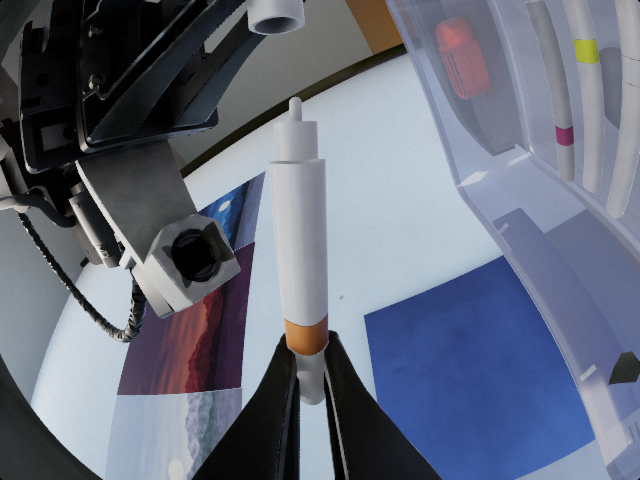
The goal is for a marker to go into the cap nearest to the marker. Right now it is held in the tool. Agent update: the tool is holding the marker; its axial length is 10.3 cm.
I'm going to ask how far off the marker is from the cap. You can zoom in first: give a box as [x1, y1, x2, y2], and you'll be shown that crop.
[100, 0, 420, 320]
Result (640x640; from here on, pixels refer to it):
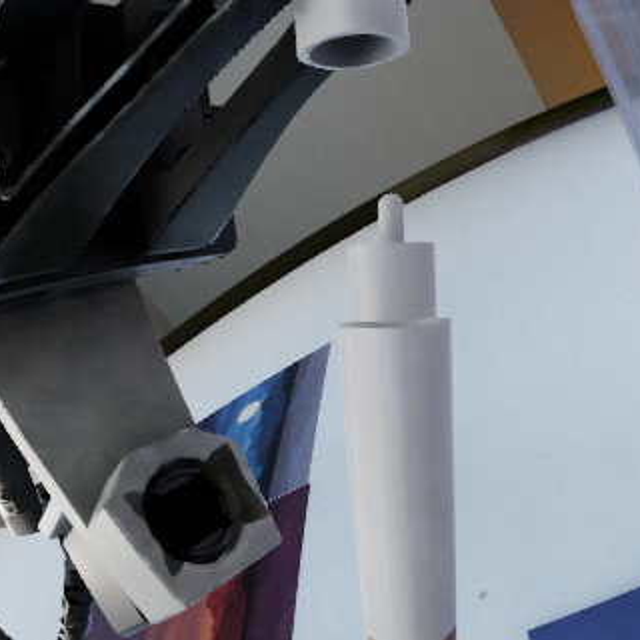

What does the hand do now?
Swing the marker's rear end 4° right, pivoting on its leading end. Shift the marker 2.7 mm left and 1.8 mm to the far side. Then slide it straight in.
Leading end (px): (390, 193)
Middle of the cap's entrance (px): (353, 51)
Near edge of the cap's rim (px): (351, 34)
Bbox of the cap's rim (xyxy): [308, 34, 398, 67]
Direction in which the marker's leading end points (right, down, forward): [-0.03, -0.92, -0.38]
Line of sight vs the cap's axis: 67°
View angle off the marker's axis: 83°
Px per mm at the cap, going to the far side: 2.9

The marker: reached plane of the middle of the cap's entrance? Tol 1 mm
No
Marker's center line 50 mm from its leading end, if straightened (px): (431, 566)
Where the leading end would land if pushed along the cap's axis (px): (375, 43)
